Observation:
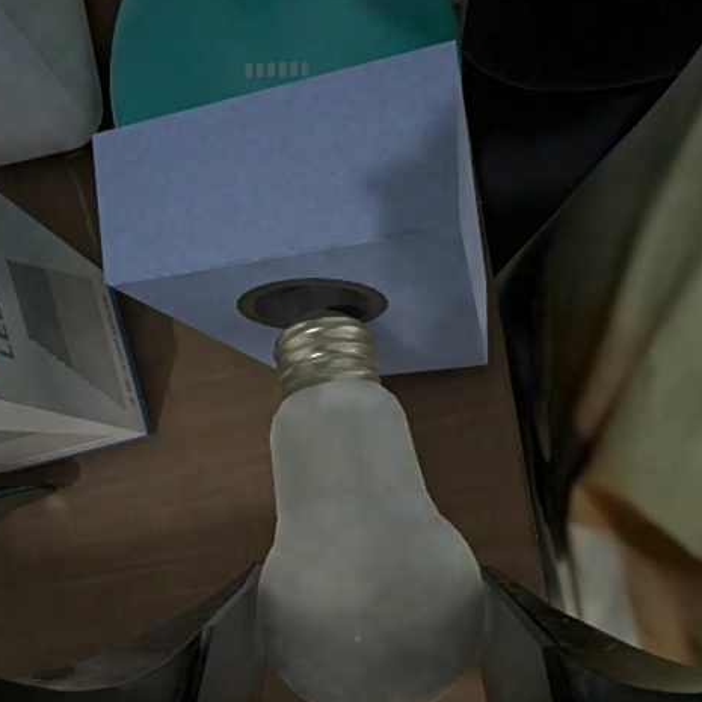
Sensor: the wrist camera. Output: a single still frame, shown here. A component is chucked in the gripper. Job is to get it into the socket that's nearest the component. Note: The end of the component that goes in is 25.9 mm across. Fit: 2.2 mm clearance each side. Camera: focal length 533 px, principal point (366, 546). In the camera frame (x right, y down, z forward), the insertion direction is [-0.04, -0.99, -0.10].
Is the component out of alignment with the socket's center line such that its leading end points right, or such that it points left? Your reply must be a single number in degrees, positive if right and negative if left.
-8
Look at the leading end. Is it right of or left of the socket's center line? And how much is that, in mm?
Right, 1 mm
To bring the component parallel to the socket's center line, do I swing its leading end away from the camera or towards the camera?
Towards
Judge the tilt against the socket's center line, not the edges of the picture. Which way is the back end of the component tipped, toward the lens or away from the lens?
Toward the lens
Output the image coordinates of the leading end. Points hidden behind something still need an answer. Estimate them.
(317, 317)
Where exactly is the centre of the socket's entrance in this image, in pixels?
(313, 308)
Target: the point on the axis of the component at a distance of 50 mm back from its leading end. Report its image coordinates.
(352, 507)
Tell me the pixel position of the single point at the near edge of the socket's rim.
(312, 284)
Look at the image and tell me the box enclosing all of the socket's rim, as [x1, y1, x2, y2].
[252, 284, 373, 326]
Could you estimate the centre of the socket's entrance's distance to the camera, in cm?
15.0 cm
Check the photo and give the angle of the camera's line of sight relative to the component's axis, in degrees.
65°
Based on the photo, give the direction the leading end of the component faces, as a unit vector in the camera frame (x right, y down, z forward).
[-0.18, -0.98, 0.02]
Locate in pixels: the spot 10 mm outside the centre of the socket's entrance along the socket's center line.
(315, 348)
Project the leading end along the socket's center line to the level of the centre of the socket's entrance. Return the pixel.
(316, 310)
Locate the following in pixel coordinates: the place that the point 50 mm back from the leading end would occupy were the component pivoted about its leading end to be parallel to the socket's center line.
(326, 511)
